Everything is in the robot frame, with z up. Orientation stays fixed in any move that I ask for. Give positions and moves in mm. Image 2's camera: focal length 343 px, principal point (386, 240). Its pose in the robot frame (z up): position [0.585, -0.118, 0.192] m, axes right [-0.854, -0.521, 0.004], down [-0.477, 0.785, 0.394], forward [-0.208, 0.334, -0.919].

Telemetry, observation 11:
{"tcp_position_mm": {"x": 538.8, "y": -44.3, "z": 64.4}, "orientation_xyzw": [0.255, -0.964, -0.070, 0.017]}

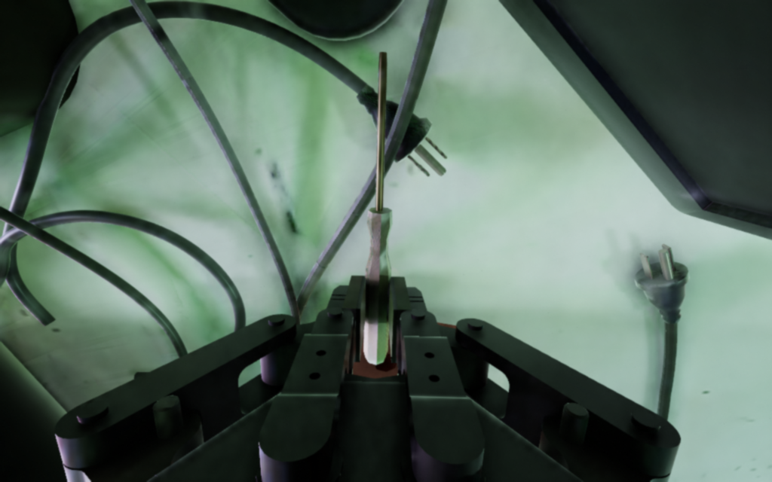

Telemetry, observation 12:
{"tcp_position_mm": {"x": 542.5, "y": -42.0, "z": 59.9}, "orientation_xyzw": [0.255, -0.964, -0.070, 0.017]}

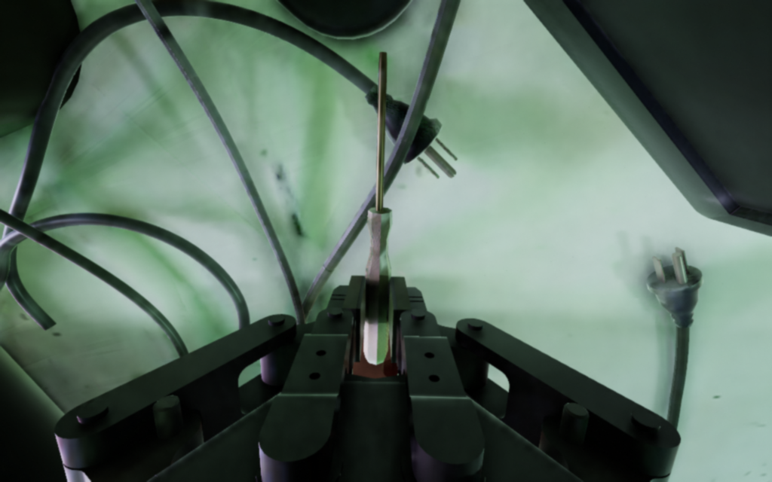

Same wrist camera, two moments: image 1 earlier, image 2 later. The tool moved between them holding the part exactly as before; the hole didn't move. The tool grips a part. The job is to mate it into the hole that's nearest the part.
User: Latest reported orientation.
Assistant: [0.255, -0.964, -0.070, 0.017]
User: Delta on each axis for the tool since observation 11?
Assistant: {"x": 3.7, "y": 2.3, "z": -4.5}
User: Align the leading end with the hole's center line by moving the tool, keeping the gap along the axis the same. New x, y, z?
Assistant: {"x": 534.8, "y": -46.7, "z": 55.6}
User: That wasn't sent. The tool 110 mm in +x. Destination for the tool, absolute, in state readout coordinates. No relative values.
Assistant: {"x": 652.5, "y": -42.0, "z": 59.9}
